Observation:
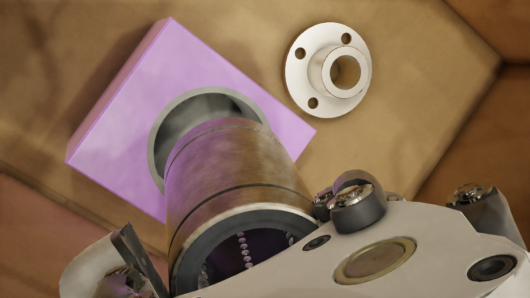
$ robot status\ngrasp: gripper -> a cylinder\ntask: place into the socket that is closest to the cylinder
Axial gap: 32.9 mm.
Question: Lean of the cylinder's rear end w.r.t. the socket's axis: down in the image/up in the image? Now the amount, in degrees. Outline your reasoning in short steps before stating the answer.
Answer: Leading end at (228, 175)
50 mm back along its center line: (247, 243)
If it were straight, that would be at (267, 209)
The difference has a component of 33.3 px down in the image
At about 2.98 px/mm, that's 33.3 / 2.98 = 11.2 mm
Its rear end leans asin(11.2 / 50) = 13° that way, so its leading end points up in the image
=> 13° down
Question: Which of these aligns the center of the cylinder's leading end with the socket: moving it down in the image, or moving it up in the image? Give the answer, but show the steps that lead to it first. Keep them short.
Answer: Leading end at (228, 175), socket at (212, 151)
Gap along the axis ≈ 32.9 mm
Pushed straight in, it lands at (210, 159)
Its miss has a component of 8.6 px down in the image
Scale that way ≈ 2.13 px/mm
Offset = 8.6 / 2.13 = 4.0 mm
=> Up
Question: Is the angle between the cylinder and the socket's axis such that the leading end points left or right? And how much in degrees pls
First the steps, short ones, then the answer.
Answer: Leading end at (228, 175)
50 mm back along its center line: (247, 243)
If it were straight, that would be at (267, 209)
The difference has a component of 18.3 px left
At about 2.99 px/mm, that's 18.3 / 2.99 = 6.1 mm
Its rear end leans asin(6.1 / 50) = 7° that way, so its leading end points right
=> 7° right
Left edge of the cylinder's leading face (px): (164, 176)
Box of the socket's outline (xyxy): [154, 93, 267, 207]
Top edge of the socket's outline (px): (211, 92)
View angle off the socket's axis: 17°
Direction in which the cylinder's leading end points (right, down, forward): [-0.19, -0.40, 0.90]
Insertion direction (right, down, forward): [-0.31, -0.17, 0.93]
